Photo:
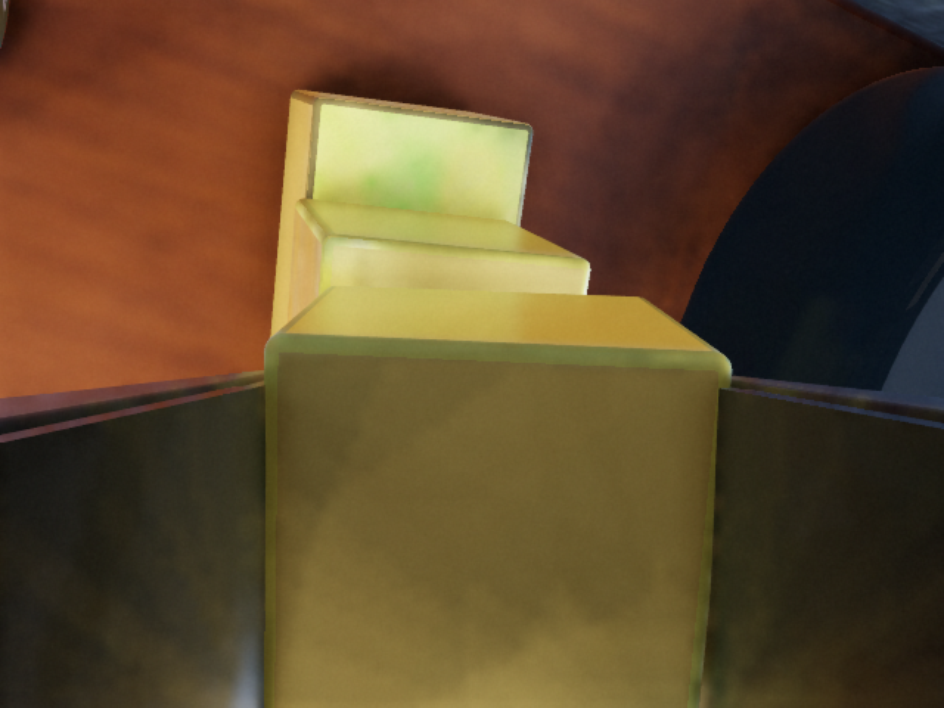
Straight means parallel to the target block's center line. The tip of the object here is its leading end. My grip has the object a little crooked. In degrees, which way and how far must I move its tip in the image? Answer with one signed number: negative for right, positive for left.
15°
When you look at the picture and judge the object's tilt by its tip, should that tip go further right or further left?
The tip should go further left.
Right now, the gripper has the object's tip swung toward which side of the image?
Right
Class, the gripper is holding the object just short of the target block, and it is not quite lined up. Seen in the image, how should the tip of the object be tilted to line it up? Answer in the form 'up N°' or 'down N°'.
up 6°
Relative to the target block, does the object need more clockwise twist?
Yes.
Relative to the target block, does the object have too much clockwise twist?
No.
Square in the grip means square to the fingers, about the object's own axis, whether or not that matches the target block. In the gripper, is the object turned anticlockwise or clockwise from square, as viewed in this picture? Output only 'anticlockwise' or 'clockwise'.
clockwise
